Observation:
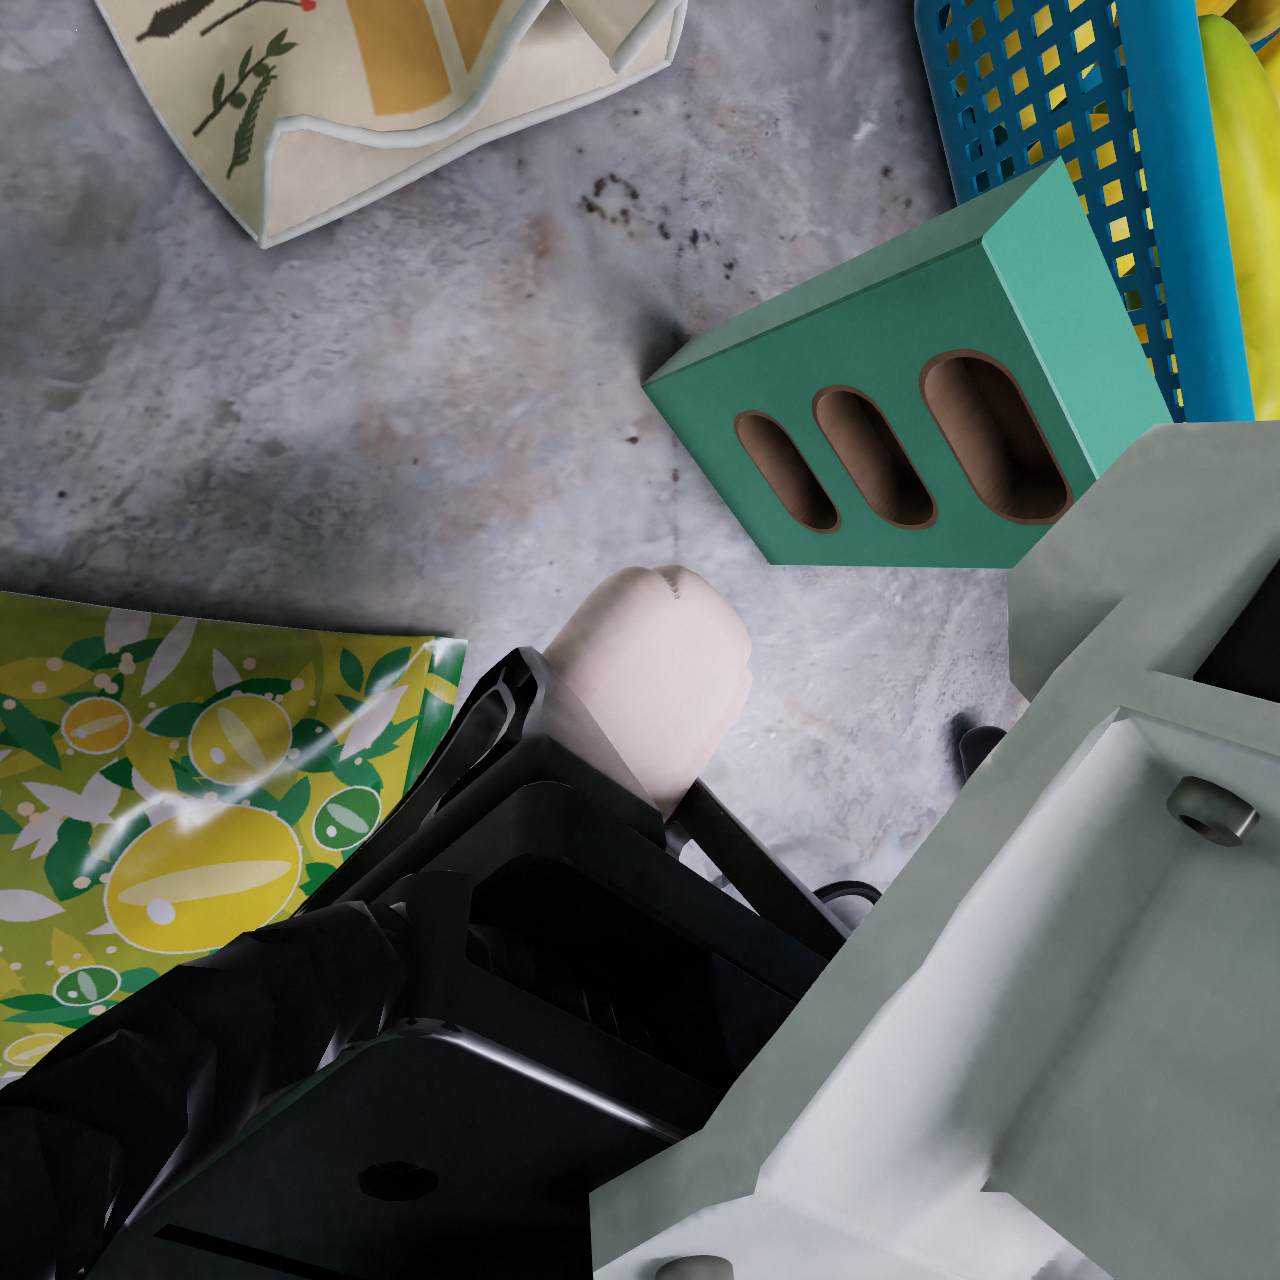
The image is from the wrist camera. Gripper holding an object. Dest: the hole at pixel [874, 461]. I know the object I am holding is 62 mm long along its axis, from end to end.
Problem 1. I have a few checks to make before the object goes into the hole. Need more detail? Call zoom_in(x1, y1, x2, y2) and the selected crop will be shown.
zoom_in(460, 160, 1140, 840)
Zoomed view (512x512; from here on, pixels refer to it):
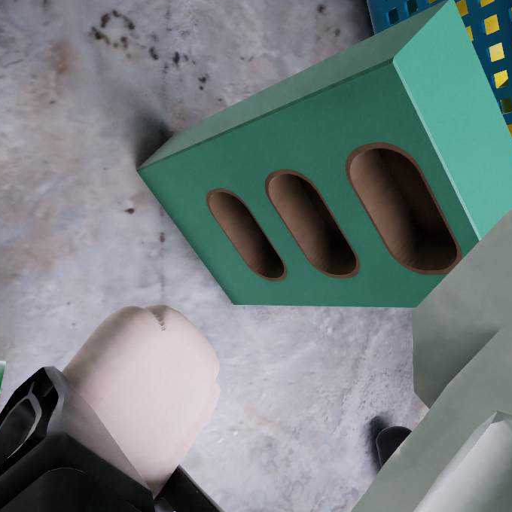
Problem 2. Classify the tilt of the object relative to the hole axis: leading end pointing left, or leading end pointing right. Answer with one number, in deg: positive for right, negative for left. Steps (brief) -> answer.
Leading end at (189, 325)
30 mm back along its center line: (128, 409)
If it were straight, that would be at (118, 401)
The difference has a component of 12.1 px right
At about 3.68 px/mm, that's 12.1 / 3.68 = 3.3 mm
Its rear end leans asin(3.3 / 30) = 6° that way, so its leading end points left
Final answer: -6
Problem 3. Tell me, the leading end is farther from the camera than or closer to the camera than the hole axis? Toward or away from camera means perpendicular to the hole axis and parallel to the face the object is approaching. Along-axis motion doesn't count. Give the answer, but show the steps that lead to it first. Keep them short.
Leading end at (189, 325), hole at (312, 226)
Gap along the axis ≈ 61.2 mm
Pushed straight in, it lands at (314, 190)
Its miss has a component of 28.9 px closer to the camera
Scale that way ≈ 1.98 px/mm
Offset = 28.9 / 1.98 = 14.6 mm
Final answer: closer
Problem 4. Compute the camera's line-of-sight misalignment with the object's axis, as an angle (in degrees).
69 degrees
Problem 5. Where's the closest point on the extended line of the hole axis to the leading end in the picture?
(195, 354)
